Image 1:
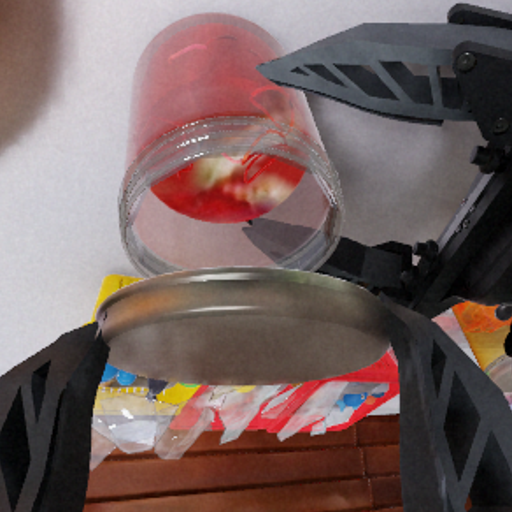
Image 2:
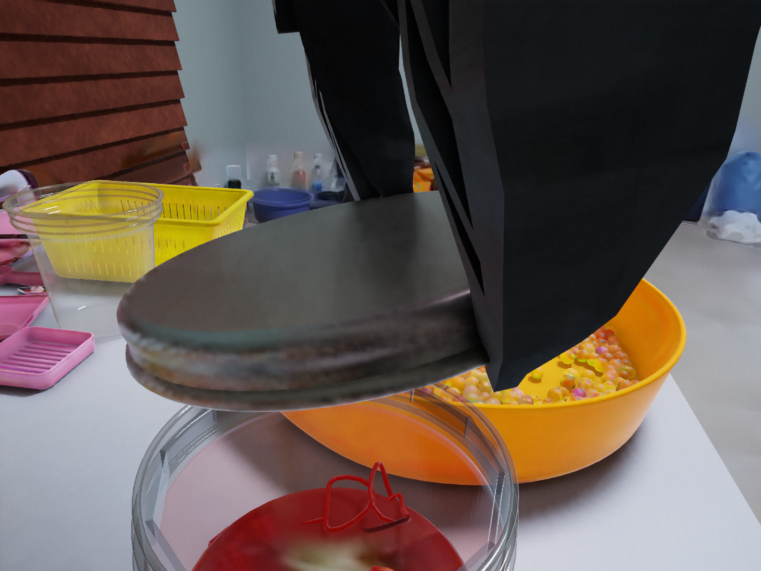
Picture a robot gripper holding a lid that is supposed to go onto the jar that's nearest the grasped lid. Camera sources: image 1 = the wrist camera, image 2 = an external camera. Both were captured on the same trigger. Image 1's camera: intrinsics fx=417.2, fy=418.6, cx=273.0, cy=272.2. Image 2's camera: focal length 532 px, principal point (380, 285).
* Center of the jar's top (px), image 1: (237, 240)
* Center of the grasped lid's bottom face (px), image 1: (245, 327)
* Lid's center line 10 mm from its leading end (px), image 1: (245, 360)
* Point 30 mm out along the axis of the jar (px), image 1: (246, 308)
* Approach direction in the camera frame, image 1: [-0.16, -0.79, 0.59]
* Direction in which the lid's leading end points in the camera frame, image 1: [-0.02, -0.90, 0.43]
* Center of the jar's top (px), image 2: (331, 453)
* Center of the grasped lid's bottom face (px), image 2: (356, 288)
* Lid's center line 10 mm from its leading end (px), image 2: (346, 240)
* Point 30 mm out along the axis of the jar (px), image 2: (333, 336)
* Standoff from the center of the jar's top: 39.7 mm
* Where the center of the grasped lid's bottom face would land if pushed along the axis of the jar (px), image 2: (351, 447)
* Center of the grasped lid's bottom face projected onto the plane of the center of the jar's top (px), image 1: (233, 232)

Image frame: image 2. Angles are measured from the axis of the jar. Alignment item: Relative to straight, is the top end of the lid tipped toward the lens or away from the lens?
The top end is tipped 5° away from the lens.

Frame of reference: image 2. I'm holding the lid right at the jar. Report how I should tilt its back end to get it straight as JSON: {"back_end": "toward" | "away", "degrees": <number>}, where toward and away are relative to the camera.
{"back_end": "toward", "degrees": 5}

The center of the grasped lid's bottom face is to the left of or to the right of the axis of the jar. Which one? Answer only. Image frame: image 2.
Right

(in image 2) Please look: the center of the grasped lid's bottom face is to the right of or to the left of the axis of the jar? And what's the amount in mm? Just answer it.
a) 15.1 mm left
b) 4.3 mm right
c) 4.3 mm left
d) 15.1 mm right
b

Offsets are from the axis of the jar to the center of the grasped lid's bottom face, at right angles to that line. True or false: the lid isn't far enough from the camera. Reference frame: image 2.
False

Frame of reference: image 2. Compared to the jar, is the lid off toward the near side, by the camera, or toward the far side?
Toward the far side, 2.2 mm.

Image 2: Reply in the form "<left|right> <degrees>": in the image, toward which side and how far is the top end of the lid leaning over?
left 13

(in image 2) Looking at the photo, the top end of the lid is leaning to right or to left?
left

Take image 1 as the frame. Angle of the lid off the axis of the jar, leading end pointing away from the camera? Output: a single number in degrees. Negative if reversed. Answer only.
-11

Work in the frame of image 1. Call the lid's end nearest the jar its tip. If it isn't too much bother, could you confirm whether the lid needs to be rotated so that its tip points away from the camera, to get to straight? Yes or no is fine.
Yes

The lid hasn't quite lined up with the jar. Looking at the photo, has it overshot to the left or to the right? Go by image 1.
It has overshot to the left.

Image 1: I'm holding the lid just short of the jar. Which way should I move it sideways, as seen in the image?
Right.
